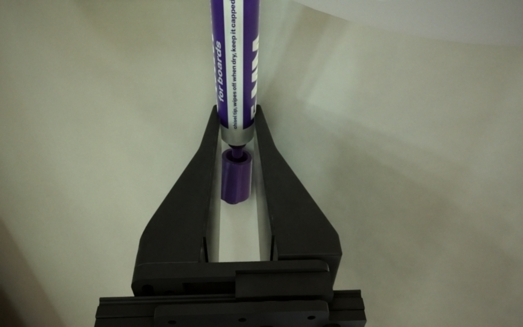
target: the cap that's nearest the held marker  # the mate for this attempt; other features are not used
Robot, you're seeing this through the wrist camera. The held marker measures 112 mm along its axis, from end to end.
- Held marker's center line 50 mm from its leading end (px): x=236, y=82
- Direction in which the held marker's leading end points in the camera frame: [-0.04, 0.58, 0.82]

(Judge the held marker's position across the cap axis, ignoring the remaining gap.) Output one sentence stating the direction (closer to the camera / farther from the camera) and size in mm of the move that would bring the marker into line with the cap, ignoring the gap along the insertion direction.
Move it 2.3 mm farther from the camera.

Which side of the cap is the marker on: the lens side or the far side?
the lens side

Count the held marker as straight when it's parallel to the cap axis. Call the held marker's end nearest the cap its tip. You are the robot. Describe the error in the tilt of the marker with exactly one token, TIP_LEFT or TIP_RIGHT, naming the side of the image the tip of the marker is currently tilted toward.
TIP_RIGHT
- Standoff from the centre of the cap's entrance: 1.2 mm
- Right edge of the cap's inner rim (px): x=248, y=157

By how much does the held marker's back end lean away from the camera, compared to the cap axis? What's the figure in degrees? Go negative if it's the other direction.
-20

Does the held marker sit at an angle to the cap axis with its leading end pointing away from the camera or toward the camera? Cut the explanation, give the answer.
Away
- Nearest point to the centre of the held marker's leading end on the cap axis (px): x=237, y=154
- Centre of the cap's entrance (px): x=236, y=156
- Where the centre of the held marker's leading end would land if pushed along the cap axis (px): x=237, y=158
